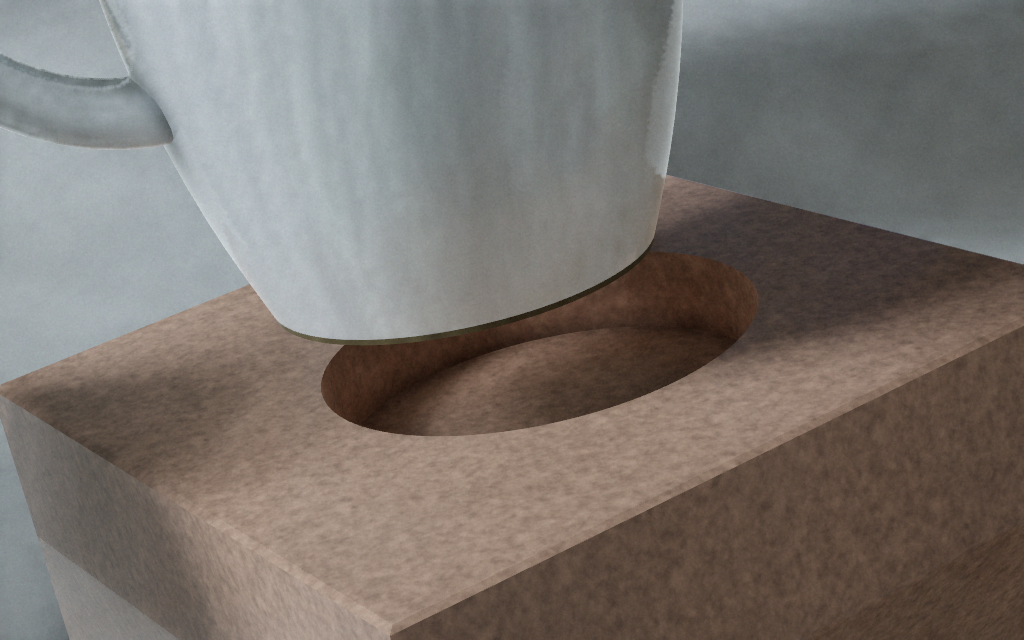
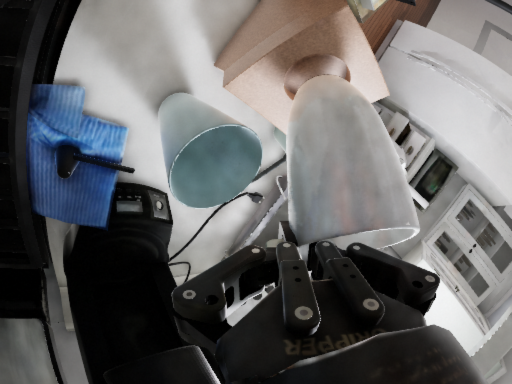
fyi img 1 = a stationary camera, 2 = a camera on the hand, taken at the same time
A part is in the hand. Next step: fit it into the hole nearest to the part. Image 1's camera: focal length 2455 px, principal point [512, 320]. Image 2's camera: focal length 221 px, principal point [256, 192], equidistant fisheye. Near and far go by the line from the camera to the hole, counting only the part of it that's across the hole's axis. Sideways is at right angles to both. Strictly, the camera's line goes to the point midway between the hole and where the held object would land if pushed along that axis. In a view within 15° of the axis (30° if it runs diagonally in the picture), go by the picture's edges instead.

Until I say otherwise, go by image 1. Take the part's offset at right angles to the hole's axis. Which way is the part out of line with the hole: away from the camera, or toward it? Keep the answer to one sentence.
It is out of line toward the camera.

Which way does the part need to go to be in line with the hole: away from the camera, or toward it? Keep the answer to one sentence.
It needs to go away from the camera.

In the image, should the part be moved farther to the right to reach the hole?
Yes
